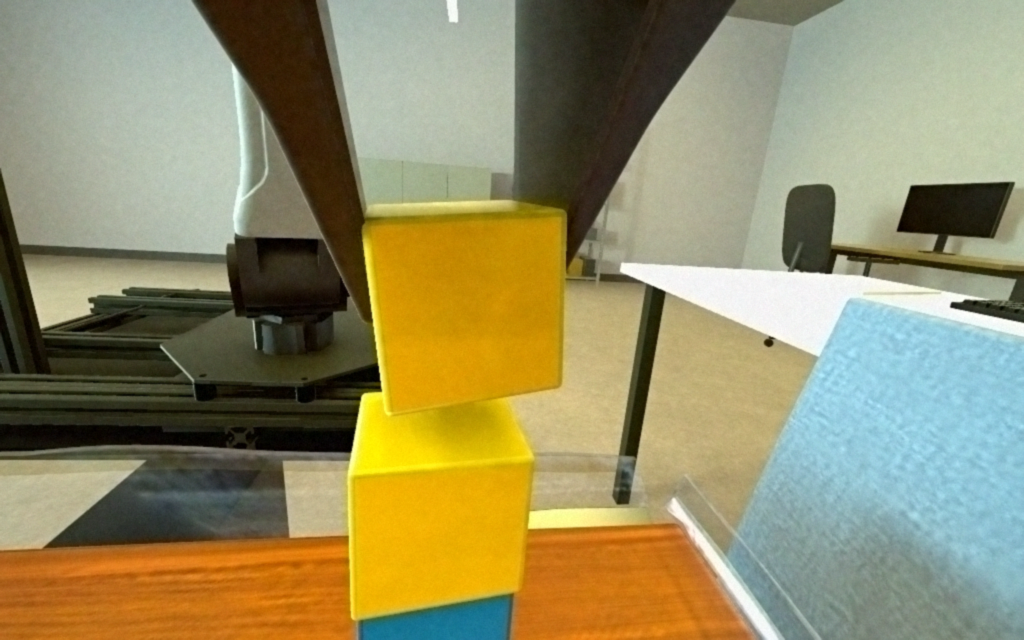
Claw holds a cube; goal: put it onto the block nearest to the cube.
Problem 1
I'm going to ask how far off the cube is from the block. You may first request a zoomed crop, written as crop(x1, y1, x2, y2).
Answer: crop(210, 160, 640, 590)
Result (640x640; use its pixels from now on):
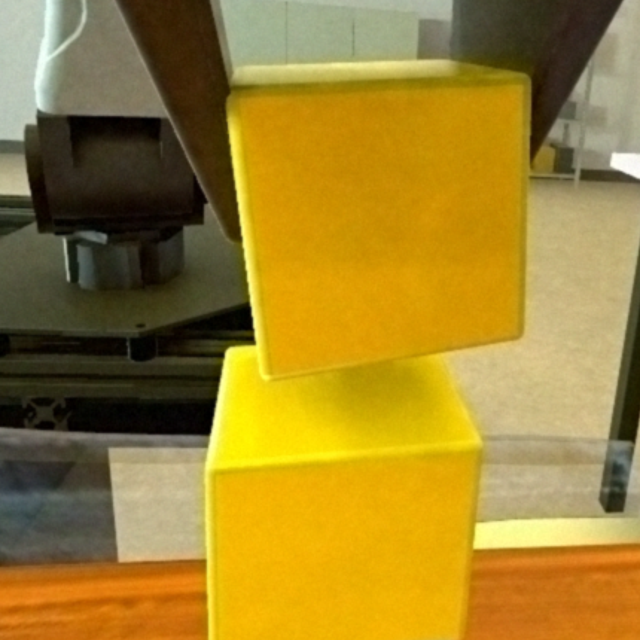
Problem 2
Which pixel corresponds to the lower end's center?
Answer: [378, 305]
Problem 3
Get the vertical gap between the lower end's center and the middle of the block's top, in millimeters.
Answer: 10.6 mm
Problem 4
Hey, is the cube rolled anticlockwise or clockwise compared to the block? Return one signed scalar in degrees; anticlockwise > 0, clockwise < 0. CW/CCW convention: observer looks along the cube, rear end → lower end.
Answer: 2
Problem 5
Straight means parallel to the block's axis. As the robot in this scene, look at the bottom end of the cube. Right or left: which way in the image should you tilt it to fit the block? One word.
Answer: left
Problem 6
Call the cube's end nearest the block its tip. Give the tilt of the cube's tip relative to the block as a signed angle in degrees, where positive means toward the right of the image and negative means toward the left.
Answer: +5°
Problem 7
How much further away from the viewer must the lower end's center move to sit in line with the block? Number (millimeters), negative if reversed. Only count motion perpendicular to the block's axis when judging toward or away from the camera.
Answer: -2.0
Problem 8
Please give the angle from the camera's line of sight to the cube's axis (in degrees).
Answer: 65°
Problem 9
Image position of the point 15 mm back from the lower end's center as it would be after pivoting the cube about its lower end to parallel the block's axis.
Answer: [382, 191]
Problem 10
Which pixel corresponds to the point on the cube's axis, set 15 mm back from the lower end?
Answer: [371, 192]
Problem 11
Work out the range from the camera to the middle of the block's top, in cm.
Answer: 8.2 cm
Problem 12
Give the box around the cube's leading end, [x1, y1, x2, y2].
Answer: [260, 253, 528, 387]
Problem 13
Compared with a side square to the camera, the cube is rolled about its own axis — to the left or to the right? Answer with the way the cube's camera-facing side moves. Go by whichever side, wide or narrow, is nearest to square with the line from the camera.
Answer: right
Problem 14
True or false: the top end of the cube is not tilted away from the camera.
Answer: True
